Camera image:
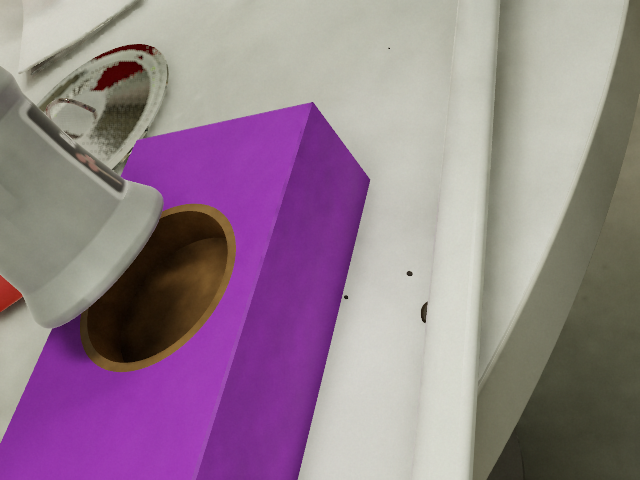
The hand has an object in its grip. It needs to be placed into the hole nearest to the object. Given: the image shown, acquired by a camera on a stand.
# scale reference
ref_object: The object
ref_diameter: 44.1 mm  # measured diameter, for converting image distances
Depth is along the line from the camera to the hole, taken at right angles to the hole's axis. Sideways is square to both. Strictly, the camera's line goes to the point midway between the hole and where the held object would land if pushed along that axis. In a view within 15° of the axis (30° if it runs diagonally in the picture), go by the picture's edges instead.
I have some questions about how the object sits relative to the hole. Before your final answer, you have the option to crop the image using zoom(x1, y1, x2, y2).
zoom(0, 110, 350, 460)
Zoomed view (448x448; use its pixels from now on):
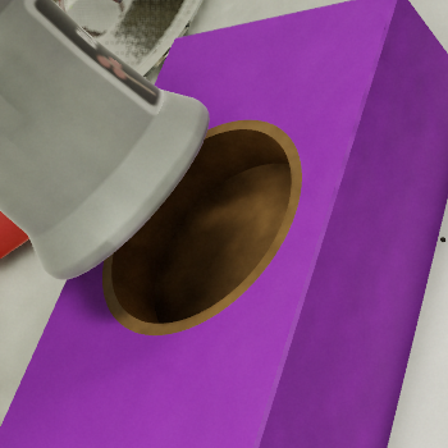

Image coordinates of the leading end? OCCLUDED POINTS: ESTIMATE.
(133, 191)

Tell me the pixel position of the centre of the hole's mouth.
(198, 221)

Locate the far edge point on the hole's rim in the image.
(149, 183)

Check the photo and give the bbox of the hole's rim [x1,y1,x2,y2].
[111, 129, 290, 323]

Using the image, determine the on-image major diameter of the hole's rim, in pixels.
227

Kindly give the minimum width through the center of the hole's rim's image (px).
135

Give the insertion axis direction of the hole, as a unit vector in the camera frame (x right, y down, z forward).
[0.48, 0.54, 0.69]

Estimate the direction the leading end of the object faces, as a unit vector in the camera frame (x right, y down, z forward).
[0.64, 0.64, 0.43]

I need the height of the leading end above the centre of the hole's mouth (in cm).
1.2

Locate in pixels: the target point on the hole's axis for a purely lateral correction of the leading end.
(160, 191)

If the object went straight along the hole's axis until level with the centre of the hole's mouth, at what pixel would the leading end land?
(171, 221)

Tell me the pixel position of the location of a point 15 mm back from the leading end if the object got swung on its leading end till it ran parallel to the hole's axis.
(78, 149)

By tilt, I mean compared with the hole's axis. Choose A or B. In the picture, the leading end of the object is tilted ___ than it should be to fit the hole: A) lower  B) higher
A

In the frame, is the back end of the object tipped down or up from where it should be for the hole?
up

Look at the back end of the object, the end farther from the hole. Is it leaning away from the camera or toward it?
Away

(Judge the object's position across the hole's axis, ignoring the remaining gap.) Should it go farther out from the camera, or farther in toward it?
Farther in toward the camera, 7 mm.

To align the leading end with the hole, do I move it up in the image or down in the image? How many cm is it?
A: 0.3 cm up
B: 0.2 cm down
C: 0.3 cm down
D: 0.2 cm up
A

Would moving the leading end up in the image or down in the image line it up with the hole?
up
